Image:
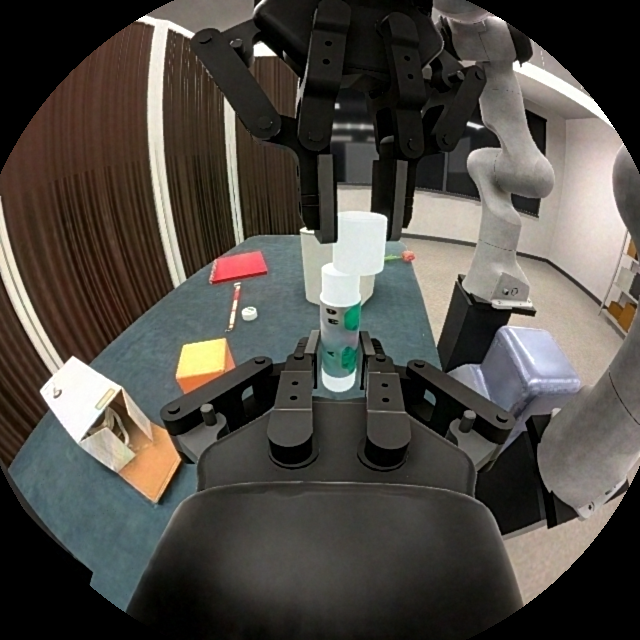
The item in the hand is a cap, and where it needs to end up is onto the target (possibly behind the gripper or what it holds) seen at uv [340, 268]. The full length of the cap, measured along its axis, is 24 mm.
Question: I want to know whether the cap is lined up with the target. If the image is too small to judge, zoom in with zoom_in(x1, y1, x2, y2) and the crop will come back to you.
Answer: zoom_in(310, 210, 470, 370)
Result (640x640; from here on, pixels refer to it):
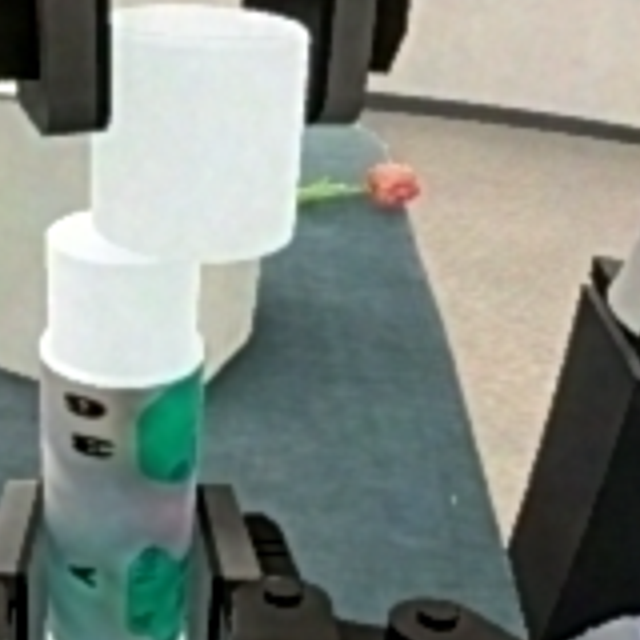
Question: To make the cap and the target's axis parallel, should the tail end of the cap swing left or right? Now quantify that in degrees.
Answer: 0°
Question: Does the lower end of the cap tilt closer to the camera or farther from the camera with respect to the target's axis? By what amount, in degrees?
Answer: 0°
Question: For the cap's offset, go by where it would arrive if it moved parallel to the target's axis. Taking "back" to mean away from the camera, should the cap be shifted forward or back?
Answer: back
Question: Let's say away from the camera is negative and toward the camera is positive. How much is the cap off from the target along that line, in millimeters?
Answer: +13 mm
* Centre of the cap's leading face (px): (192, 223)
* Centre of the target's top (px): (123, 233)
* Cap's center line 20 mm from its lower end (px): (199, 55)
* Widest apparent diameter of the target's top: 155 px
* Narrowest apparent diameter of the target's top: 58 px
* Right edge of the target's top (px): (201, 236)
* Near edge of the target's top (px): (120, 264)
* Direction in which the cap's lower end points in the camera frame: [0.02, 0.83, 0.56]
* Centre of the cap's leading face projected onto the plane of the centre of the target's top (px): (189, 274)
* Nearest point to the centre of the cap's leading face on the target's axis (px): (124, 185)
